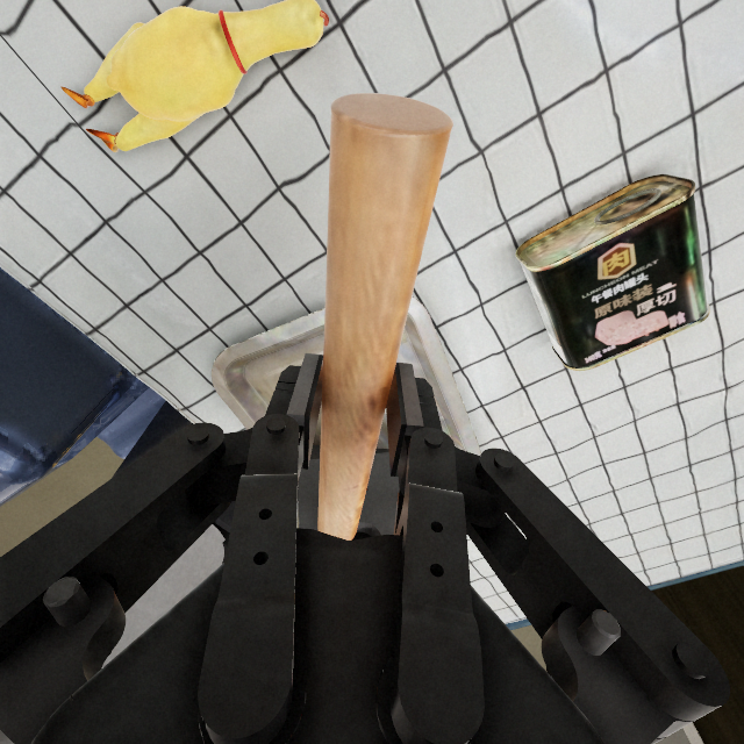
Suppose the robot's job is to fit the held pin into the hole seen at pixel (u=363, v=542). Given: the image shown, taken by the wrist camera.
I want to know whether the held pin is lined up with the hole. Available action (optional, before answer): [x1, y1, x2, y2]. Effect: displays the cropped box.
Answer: [250, 400, 430, 580]
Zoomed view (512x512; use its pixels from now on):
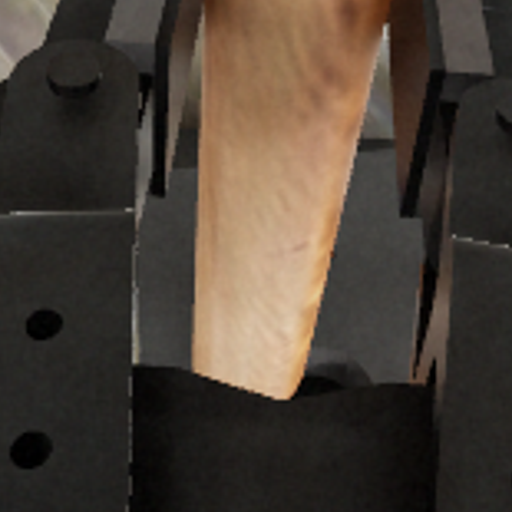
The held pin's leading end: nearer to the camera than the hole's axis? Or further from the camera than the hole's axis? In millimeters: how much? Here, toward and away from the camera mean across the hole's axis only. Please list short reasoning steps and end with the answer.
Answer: Leading end at (249, 357), hole at (321, 405)
Gap along the axis ≈ 14.0 mm
Pushed straight in, it lands at (245, 378)
Its miss has a component of 3.5 px further from the camera
Scale that way ≈ 4.28 px/mm
Offset = 3.5 / 4.28 = 0.8 mm
=> Further, 0.8 mm
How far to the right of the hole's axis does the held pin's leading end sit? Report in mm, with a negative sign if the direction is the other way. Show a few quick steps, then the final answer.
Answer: Leading end at (249, 357), hole at (321, 405)
Gap along the axis ≈ 14.0 mm
Pushed straight in, it lands at (245, 378)
Its miss has a component of 80.8 px to the left
Scale that way ≈ 4.16 px/mm
Offset = 80.8 / 4.16 = 19.4 mm
=> -19.4
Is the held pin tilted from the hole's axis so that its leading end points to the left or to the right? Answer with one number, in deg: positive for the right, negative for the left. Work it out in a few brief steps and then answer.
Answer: Leading end at (249, 357)
50 mm back along its center line: (261, 267)
If it were straight, that would be at (266, 266)
The difference has a component of 4.9 px to the left
At about 5.04 px/mm, that's 4.9 / 5.04 = 1.0 mm
Its rear end leans asin(1.0 / 50) = 1° that way, so its leading end points to the right
=> +1
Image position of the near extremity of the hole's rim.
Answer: (307, 464)
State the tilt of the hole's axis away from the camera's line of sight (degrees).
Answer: 19°
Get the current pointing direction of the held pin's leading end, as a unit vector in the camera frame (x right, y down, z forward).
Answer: [-0.11, 0.66, 0.75]
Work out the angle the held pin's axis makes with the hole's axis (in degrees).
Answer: 1°
